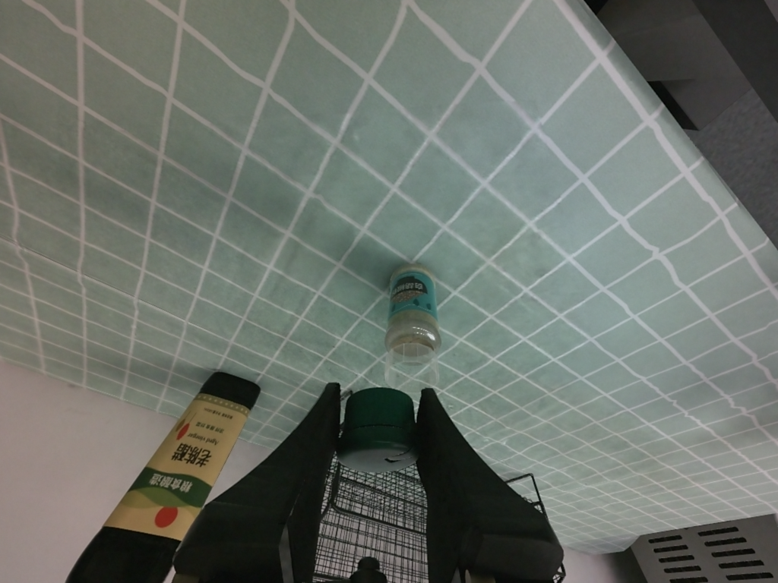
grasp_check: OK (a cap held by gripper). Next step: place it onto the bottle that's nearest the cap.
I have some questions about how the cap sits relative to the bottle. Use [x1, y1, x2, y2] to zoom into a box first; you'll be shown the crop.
[310, 300, 500, 490]
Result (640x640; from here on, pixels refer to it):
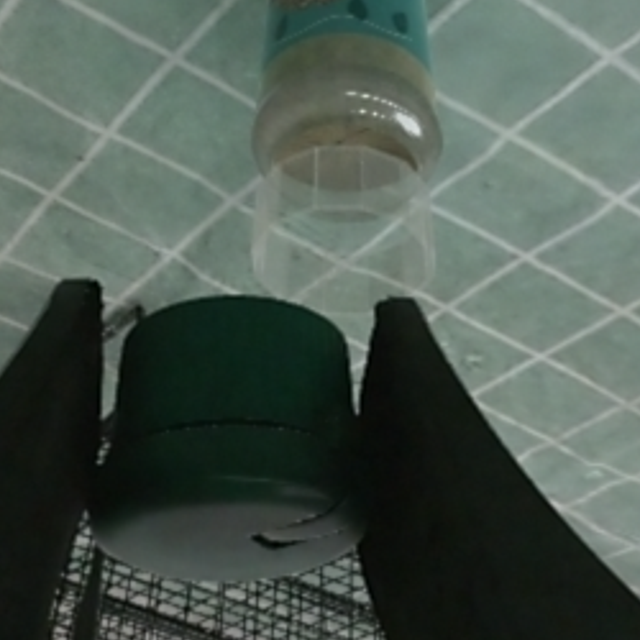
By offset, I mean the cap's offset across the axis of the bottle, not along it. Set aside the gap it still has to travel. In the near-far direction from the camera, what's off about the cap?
It's too near the camera.
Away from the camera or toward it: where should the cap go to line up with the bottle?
Away from it
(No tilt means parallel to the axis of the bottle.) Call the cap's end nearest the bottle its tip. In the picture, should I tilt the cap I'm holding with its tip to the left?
No
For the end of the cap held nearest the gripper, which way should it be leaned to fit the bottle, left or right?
left
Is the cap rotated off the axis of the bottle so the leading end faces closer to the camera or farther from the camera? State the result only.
Closer
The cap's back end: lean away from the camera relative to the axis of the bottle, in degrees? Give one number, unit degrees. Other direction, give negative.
4
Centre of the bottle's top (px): (343, 264)
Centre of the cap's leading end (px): (235, 353)
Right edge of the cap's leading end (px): (349, 352)
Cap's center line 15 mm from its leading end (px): (233, 462)
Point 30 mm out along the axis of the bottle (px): (343, 444)
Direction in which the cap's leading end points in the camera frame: [-0.01, -0.65, 0.76]
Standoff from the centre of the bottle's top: 21.4 mm
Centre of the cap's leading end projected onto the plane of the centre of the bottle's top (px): (248, 232)
